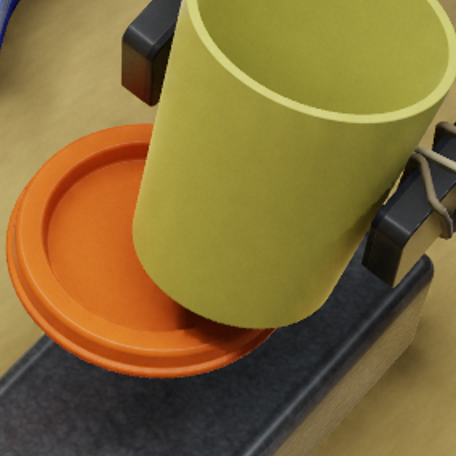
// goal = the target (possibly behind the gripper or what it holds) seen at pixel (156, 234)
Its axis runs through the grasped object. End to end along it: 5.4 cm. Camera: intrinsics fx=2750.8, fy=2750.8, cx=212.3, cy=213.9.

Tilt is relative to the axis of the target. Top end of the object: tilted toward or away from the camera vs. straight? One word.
away

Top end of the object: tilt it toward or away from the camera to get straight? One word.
toward

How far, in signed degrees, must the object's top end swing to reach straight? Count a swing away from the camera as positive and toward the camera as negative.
-11.2°

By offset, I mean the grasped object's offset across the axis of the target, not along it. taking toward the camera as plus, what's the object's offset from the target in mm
+6 mm

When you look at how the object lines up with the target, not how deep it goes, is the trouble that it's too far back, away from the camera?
No

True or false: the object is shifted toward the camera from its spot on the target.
True

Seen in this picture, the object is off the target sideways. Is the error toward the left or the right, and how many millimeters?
Toward the right, 14 mm

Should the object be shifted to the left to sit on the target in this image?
Yes

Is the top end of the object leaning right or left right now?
Right

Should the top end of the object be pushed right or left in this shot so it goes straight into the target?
Left.

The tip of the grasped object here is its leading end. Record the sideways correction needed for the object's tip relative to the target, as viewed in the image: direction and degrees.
Right, 7.0°
